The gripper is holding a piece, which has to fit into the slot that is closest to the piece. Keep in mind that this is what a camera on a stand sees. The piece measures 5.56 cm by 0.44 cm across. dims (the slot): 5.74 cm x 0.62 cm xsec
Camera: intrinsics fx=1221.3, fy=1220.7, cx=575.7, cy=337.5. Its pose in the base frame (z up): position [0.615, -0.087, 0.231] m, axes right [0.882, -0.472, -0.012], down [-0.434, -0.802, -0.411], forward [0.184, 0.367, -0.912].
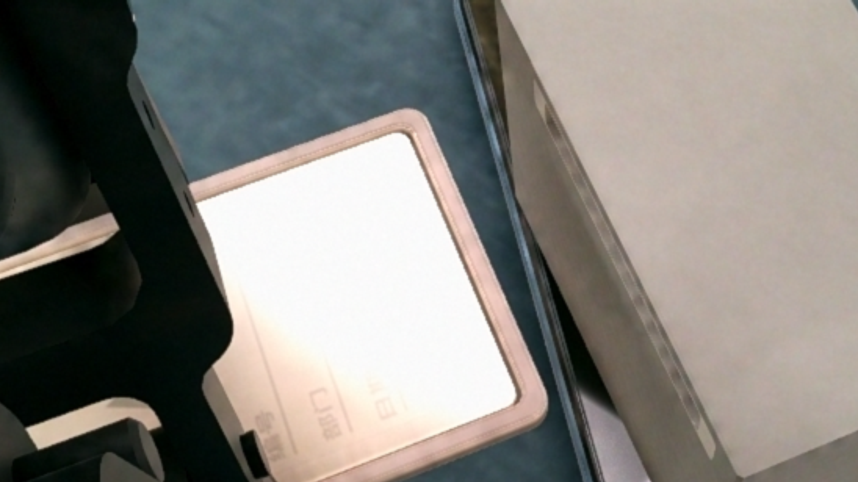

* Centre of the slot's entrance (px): (617, 259)
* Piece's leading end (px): (484, 252)
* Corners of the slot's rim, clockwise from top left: (544, 100), (701, 417), (697, 432), (545, 123)
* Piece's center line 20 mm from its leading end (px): (355, 301)
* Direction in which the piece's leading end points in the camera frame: [0.92, -0.36, 0.13]

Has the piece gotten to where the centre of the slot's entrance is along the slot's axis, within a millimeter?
No
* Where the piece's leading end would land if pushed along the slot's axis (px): (599, 209)

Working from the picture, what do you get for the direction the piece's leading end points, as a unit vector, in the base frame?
[1.00, -0.10, 0.01]

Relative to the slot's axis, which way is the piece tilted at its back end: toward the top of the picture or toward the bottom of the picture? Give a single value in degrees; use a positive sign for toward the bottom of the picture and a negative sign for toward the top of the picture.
0

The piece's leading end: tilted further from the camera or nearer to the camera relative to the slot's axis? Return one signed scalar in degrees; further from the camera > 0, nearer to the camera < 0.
-1

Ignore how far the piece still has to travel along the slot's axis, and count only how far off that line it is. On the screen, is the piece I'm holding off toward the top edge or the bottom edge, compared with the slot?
top

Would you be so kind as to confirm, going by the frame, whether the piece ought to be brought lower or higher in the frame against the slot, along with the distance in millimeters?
Lower, 7.8 mm

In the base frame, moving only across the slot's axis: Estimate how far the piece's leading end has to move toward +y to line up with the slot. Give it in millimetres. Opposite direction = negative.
-6.8

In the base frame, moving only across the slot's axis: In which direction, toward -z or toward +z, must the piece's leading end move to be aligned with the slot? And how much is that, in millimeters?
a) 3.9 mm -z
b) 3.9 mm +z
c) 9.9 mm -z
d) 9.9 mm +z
a

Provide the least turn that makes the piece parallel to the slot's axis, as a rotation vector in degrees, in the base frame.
[0, 1, 0]
